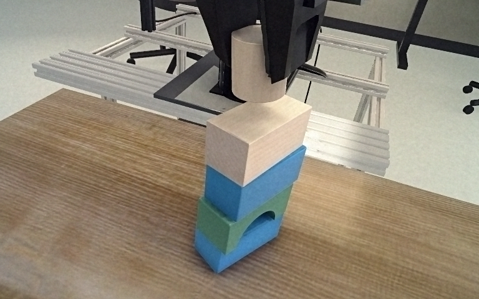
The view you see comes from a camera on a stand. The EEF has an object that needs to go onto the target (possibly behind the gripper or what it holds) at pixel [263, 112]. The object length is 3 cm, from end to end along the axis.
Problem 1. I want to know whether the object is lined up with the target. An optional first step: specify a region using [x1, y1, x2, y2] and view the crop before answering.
[130, 0, 340, 210]
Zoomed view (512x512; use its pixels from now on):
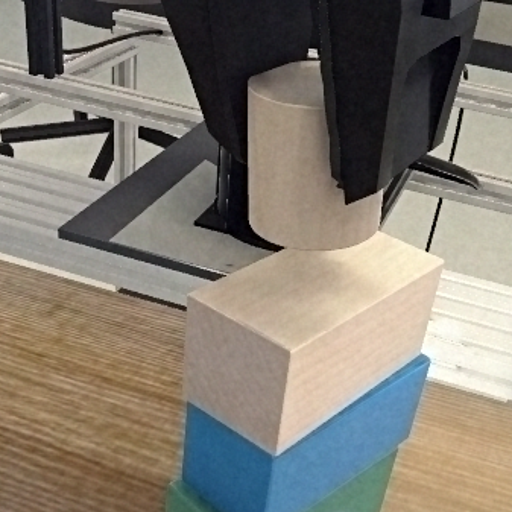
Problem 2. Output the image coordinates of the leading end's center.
(314, 220)
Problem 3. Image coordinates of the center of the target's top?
(324, 274)
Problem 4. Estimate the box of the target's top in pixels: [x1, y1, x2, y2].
[186, 216, 446, 352]
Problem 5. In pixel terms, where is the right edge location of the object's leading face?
(379, 224)
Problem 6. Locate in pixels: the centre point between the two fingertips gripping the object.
(321, 152)
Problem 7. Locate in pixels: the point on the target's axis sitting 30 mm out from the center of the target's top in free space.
(344, 151)
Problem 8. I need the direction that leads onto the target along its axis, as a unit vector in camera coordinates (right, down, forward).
[-0.10, 0.80, 0.59]
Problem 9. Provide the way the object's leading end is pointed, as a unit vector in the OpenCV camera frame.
[-0.01, 0.81, 0.59]
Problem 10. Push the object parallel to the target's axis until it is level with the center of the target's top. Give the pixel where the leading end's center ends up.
(305, 278)
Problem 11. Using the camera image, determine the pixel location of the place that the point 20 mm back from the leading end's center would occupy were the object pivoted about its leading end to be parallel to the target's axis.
(327, 131)
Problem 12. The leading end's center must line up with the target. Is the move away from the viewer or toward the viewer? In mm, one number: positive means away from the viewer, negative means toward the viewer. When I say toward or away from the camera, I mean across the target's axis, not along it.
3.2
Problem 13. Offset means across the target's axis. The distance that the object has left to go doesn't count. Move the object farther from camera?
Yes
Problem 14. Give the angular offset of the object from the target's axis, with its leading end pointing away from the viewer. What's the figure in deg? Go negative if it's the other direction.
1
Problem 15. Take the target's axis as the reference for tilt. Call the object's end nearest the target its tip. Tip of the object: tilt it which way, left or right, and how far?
5° to the left
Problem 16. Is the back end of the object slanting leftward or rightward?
It slants leftward.
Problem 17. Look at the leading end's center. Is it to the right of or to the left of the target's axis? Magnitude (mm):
left, 4.3 mm
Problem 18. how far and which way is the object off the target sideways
4.3 mm left
